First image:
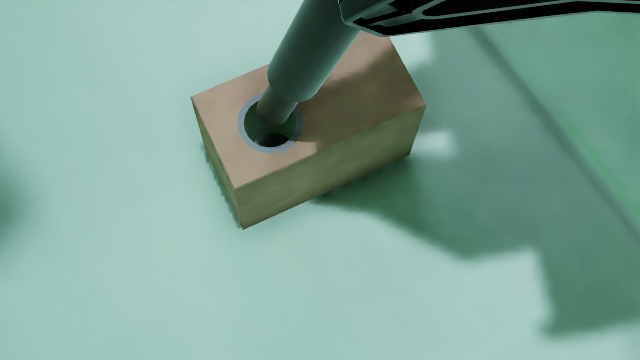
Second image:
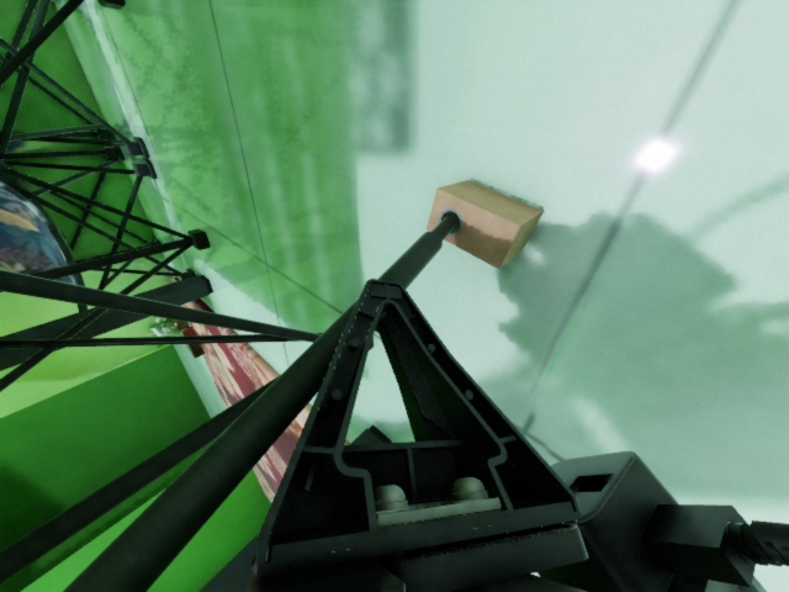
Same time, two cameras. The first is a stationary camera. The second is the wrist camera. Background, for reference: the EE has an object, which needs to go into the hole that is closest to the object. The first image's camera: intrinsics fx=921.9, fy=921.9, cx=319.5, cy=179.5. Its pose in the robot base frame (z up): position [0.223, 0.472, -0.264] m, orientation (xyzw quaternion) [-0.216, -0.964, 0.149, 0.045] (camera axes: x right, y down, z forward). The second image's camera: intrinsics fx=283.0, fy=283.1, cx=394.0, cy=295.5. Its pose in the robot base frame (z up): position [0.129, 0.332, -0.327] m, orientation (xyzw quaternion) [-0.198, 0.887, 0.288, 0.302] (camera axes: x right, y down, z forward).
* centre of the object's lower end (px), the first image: (271, 111)
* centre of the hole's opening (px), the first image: (270, 122)
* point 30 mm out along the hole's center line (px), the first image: (266, 69)
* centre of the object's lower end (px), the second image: (449, 222)
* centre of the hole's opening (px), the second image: (450, 222)
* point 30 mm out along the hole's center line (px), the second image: (419, 235)
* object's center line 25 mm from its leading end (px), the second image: (430, 243)
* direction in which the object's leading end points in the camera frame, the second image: [0.52, -0.58, 0.63]
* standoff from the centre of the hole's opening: 3 mm
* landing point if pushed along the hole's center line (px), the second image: (452, 221)
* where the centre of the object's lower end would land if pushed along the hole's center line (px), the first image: (272, 116)
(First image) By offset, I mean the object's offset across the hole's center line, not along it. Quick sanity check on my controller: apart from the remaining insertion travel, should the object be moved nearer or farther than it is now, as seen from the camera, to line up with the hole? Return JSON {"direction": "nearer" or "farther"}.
{"direction": "nearer"}
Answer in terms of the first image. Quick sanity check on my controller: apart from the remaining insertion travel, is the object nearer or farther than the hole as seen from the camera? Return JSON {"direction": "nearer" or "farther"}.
{"direction": "farther"}
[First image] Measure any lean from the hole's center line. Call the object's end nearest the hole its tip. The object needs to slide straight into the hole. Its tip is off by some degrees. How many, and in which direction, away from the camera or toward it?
4 degrees, away from the camera.
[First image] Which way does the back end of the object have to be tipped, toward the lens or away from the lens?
Away from the lens
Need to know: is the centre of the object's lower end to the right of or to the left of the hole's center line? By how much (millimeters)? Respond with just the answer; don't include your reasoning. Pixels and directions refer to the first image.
right, 1 mm
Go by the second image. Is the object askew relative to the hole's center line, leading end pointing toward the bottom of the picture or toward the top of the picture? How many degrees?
up, 13 degrees
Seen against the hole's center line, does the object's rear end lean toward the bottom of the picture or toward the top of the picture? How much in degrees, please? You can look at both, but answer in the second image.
down, 13 degrees
